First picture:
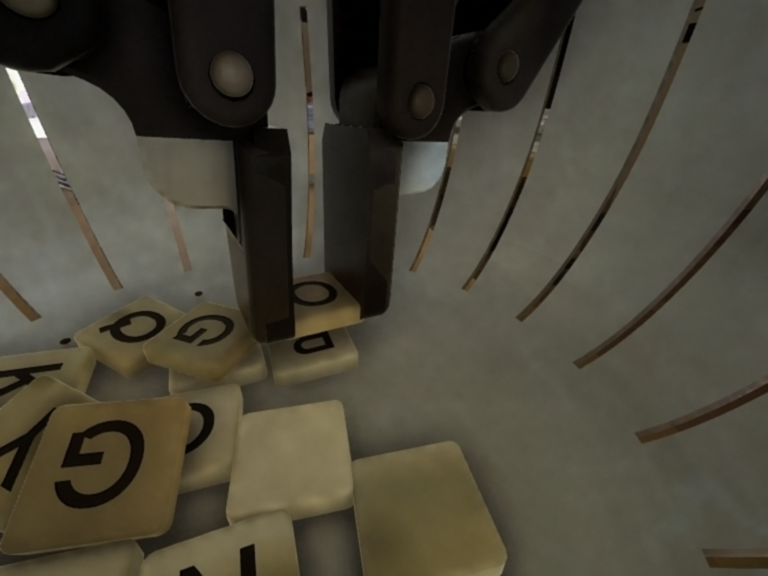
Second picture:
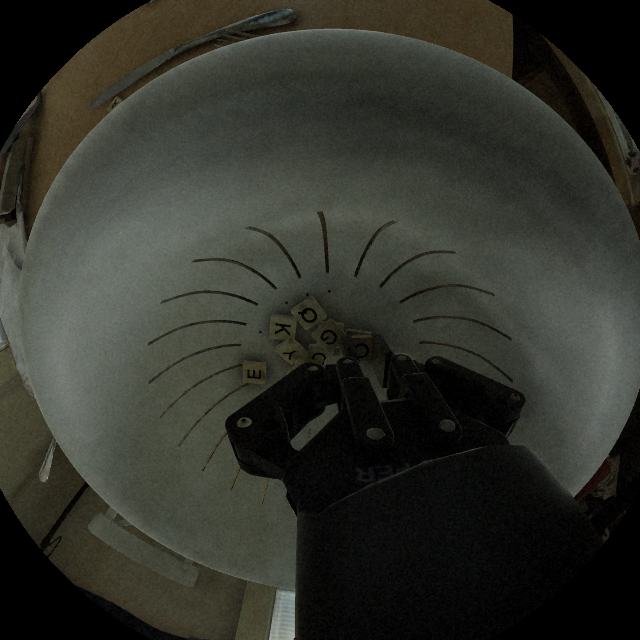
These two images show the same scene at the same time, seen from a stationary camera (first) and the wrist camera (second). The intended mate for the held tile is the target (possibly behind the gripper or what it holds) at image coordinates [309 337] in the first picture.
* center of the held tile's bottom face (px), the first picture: (311, 310)
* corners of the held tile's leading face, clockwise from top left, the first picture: (259, 299), (333, 286), (366, 322), (282, 343)
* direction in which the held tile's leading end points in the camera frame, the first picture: [-0.08, 0.88, 0.46]
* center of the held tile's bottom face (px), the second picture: (359, 347)
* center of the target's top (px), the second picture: (357, 343)
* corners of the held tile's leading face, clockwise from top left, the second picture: (347, 335), (373, 334), (371, 358), (346, 359)
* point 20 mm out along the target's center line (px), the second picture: (359, 357)
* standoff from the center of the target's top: 6.9 mm
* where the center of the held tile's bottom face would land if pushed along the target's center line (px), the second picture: (359, 343)
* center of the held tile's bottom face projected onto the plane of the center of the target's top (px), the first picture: (313, 334)
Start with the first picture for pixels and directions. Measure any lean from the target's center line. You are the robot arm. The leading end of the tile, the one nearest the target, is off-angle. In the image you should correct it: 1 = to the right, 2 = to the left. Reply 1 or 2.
1
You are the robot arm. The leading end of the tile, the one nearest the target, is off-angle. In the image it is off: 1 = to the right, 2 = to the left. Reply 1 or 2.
2
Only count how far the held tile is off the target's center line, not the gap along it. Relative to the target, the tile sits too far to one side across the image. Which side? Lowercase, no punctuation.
right
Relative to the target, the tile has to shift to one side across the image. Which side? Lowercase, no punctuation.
left
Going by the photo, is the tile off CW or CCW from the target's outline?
It's off 8° CCW.
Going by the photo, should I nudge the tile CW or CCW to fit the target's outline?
Nudge it 8° CW.
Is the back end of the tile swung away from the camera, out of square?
Yes
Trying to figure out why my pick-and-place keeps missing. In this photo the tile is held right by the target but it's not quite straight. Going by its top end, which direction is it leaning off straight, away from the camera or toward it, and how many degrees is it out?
Away from the camera, 3°
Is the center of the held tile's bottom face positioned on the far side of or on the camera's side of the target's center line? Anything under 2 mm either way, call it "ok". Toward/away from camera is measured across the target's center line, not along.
ok
